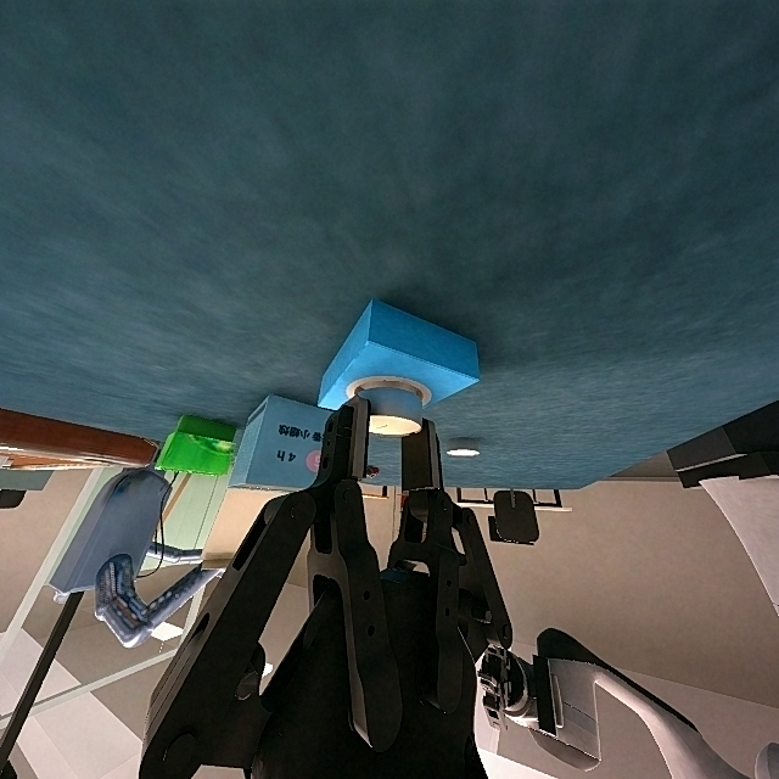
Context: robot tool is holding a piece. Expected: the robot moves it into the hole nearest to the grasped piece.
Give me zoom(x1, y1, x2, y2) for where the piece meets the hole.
zoom(320, 330, 450, 460)
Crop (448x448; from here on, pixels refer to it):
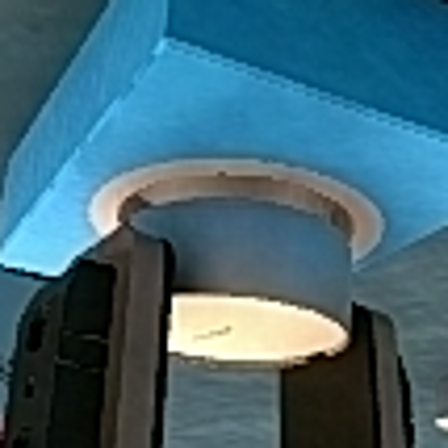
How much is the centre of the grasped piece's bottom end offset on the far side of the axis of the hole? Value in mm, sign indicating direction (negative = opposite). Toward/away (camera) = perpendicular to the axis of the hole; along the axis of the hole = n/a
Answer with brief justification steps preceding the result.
Leading end at [234, 246], hole at [235, 228]
Gap along the axis ≈ 4.1 mm
Pushed straight in, it lands at [236, 223]
Its miss has a component of 4.5 px toward the camera
Scale that way ≈ 2.42 px/mm
Offset = 4.5 / 2.42 = 1.9 mm
Answer: -1.9
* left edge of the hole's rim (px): [117, 220]
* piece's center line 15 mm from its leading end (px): [228, 335]
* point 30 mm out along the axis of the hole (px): [224, 407]
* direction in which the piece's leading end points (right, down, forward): [0.06, -0.90, 0.42]
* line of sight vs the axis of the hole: 66°
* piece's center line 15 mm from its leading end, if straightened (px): [228, 335]
